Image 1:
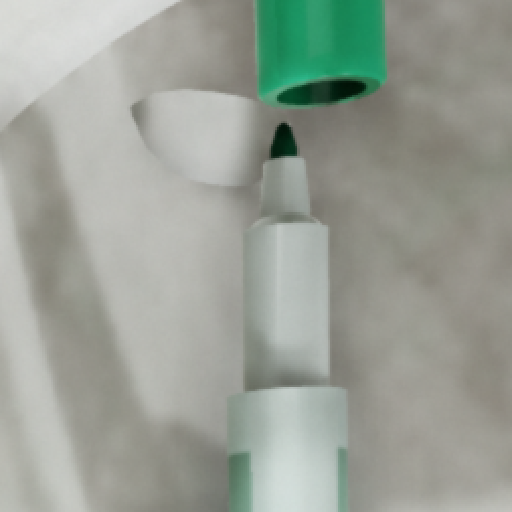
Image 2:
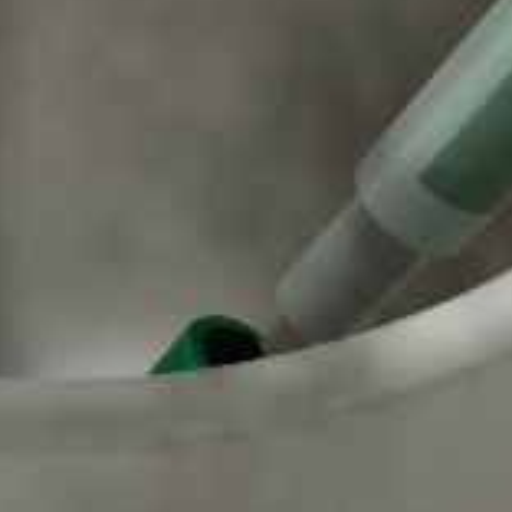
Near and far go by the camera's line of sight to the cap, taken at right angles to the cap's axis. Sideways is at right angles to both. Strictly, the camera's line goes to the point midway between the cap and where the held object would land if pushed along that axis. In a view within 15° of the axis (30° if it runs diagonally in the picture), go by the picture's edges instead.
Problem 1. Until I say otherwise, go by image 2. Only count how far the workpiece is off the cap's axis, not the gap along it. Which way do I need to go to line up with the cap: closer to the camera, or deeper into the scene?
Deeper into the scene.
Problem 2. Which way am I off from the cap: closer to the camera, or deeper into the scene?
Closer to the camera.
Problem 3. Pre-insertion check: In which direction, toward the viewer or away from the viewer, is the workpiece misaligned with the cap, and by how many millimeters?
Toward the viewer, 3 mm
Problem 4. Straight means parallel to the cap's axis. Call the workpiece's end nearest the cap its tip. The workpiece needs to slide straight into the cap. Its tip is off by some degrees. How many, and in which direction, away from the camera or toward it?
2 degrees, away from the camera.
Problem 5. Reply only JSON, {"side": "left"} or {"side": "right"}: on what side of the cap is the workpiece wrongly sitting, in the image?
{"side": "right"}
